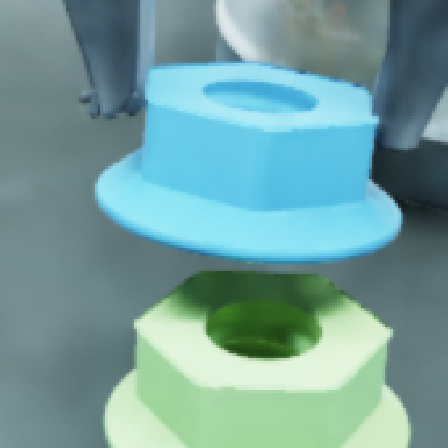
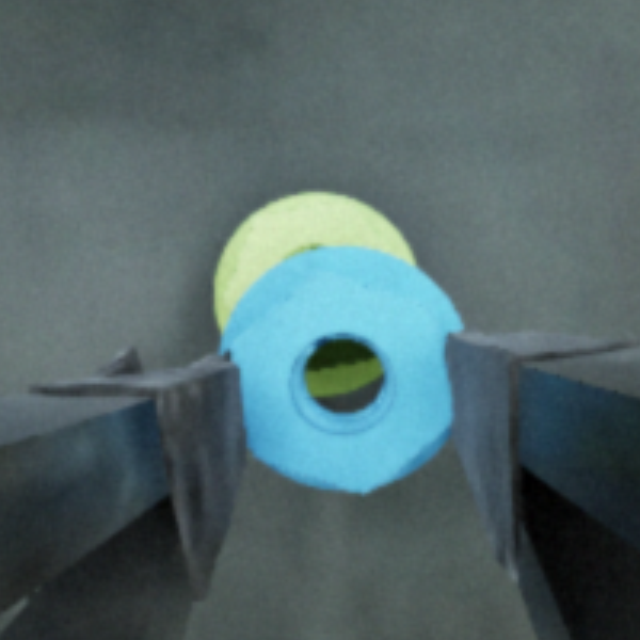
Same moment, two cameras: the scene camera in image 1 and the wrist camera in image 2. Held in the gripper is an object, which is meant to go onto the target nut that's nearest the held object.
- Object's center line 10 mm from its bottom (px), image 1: (257, 123)
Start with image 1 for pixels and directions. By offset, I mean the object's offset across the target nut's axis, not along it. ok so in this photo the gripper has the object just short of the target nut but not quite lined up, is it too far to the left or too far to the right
too far to the left
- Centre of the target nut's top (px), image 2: (316, 286)
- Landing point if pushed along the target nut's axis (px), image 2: (343, 369)
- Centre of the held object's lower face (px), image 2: (344, 369)
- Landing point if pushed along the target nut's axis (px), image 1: (244, 269)
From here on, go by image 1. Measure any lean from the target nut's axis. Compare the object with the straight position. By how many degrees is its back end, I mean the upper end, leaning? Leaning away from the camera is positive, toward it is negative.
+7°
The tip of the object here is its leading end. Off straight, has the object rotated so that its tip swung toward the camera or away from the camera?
Toward the camera
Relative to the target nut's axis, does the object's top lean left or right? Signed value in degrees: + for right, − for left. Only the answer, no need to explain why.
+3
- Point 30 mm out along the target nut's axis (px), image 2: (310, 257)
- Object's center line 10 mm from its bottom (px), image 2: (343, 381)
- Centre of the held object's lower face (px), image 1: (247, 210)
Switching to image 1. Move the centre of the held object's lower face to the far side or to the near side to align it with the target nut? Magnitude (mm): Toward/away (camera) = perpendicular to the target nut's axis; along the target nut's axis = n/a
Near side, 12.8 mm
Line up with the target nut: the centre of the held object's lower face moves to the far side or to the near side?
Near side
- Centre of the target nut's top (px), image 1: (263, 326)
